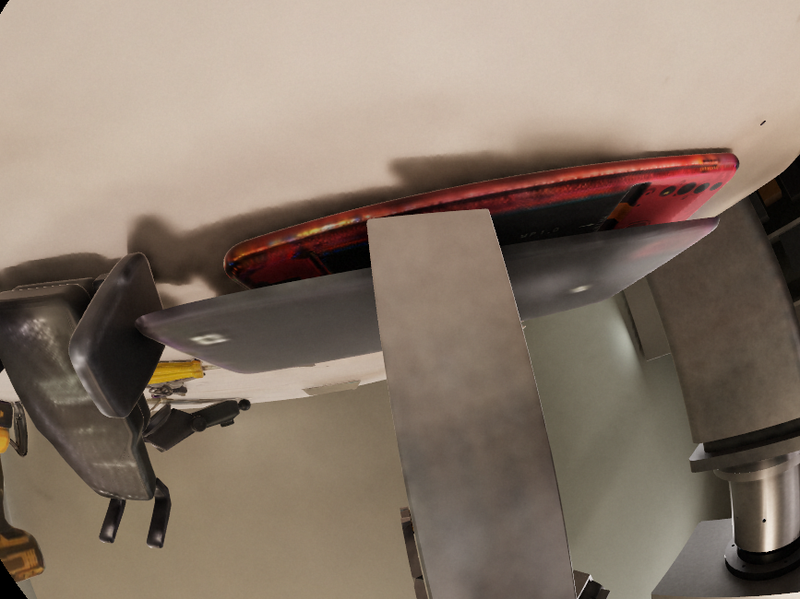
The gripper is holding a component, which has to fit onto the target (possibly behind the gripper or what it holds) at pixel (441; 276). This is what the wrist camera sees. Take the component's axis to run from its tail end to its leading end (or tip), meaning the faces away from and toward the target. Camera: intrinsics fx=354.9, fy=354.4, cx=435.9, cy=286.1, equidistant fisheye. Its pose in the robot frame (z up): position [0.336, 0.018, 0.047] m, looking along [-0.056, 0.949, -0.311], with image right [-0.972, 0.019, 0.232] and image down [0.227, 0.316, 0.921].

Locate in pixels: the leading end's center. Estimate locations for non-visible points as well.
(452, 308)
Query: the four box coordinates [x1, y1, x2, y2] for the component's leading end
[102, 213, 729, 372]
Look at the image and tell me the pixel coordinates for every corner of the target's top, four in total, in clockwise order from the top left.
(222, 276), (638, 184), (560, 278), (319, 335)
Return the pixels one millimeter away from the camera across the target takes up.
1.0
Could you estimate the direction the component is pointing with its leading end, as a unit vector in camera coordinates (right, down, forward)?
[-0.23, -0.92, 0.31]
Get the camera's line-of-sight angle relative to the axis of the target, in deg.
71 degrees
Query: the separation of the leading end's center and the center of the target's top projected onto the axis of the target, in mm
11.9 mm
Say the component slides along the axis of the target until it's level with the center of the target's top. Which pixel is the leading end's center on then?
(443, 272)
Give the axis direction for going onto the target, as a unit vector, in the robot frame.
[0.00, 0.00, -1.00]
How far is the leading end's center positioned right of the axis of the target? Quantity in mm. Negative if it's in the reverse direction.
0.6
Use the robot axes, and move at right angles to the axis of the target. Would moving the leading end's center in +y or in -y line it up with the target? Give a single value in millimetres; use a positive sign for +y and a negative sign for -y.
3.2
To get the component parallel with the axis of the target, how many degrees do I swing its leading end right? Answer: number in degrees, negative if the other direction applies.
0
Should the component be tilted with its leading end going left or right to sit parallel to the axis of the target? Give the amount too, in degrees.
0 degrees
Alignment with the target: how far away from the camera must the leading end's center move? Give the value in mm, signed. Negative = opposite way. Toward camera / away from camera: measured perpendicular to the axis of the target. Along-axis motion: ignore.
3.1
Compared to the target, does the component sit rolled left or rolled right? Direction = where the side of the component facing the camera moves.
right
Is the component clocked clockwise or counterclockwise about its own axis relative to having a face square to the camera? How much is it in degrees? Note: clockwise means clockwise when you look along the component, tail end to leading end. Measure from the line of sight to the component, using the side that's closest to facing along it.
clockwise, 12 degrees
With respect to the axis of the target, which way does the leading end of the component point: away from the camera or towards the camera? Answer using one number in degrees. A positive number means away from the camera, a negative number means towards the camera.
0
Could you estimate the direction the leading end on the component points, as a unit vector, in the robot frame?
[-0.01, 0.00, -1.00]
